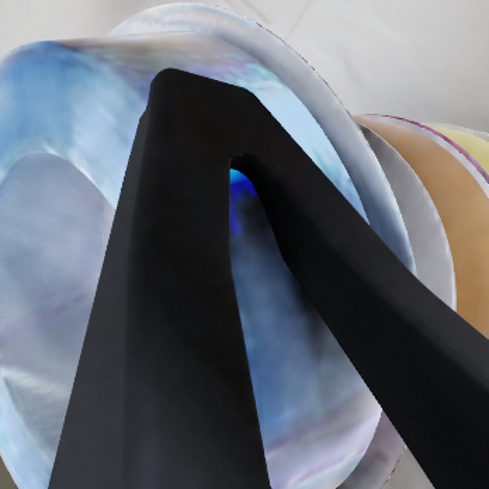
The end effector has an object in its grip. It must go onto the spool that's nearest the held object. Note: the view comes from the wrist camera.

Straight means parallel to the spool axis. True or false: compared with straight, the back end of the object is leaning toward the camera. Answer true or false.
false
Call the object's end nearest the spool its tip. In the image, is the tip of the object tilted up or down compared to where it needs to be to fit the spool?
up
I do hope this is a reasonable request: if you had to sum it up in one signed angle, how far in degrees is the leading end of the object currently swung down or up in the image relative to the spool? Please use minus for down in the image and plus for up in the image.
+8°
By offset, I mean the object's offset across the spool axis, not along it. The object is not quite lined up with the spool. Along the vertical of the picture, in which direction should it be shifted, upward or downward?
Downward
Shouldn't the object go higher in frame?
No
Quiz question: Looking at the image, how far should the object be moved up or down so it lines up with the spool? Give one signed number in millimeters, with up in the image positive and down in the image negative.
-3.8 mm
